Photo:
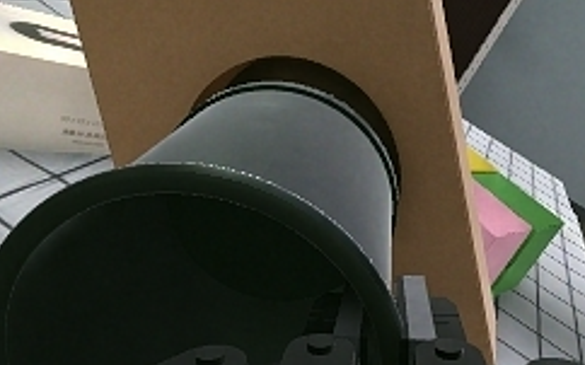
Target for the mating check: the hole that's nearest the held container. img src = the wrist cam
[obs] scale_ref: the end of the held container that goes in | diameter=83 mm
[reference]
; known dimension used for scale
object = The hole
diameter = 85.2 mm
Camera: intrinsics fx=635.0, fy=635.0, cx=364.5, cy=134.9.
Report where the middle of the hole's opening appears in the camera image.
[285, 173]
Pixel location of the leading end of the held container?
[278, 198]
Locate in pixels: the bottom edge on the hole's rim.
[288, 281]
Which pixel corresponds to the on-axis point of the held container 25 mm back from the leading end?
[263, 228]
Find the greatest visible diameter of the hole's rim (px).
234
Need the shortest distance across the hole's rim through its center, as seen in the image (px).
213
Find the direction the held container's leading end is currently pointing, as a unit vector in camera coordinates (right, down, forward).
[0.05, -0.28, 0.96]
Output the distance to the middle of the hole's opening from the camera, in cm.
23.4 cm
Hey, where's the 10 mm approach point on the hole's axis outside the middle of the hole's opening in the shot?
[276, 180]
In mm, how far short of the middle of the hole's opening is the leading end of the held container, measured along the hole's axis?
12 mm
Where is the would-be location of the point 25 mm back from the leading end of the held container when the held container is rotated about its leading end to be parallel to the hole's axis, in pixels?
[250, 223]
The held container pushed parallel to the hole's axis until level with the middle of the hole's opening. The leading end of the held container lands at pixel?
[289, 187]
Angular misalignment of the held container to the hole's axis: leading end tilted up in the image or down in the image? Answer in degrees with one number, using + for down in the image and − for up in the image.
-4
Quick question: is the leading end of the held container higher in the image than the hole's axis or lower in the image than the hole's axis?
lower
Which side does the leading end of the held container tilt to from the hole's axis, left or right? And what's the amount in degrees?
9° left
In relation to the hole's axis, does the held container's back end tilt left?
no
